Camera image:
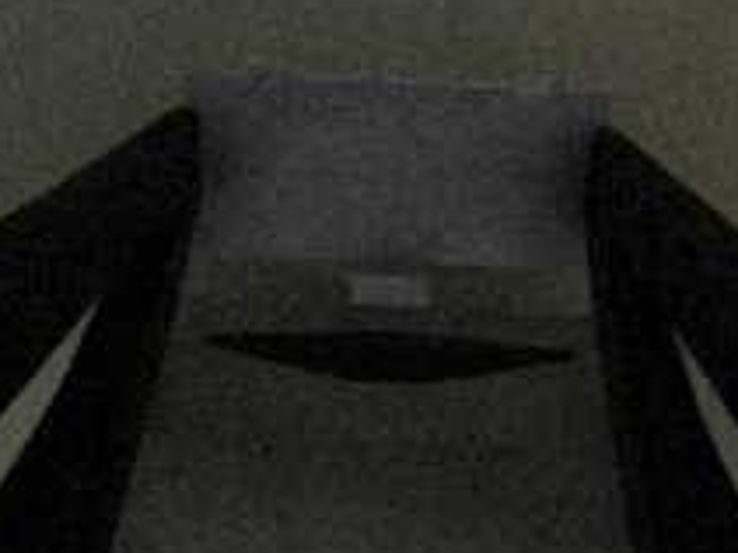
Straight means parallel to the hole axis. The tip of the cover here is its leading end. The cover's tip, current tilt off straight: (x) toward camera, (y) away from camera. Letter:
y
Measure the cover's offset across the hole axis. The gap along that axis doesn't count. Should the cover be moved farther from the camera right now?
Yes
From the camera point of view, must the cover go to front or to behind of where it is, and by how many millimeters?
To behind, 10.1 mm
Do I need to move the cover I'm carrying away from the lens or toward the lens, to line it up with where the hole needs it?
I need to move it away from the lens.
